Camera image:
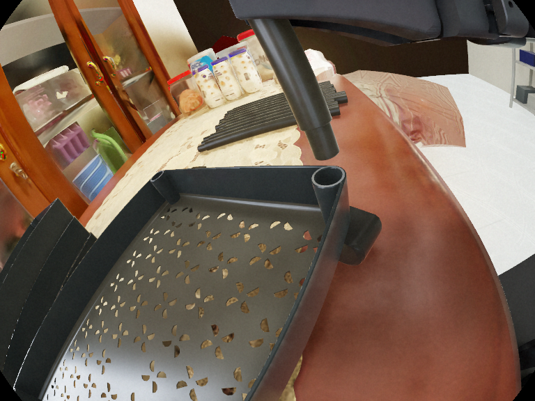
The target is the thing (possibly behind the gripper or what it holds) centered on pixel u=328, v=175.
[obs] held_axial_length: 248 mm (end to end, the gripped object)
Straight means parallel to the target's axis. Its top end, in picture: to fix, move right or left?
right

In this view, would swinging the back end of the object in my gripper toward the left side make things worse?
Yes

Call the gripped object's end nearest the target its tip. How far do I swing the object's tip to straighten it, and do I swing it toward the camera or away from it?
10°, away from the camera

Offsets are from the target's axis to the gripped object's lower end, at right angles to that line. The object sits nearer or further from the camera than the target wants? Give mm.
Further, 8.6 mm.

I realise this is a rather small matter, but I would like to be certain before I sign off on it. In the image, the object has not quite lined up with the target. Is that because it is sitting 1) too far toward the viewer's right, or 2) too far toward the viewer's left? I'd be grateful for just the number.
1

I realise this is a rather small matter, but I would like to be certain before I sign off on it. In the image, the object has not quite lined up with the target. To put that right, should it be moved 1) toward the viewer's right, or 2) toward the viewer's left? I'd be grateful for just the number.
2

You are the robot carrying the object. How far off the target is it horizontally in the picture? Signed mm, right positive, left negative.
+2.1 mm
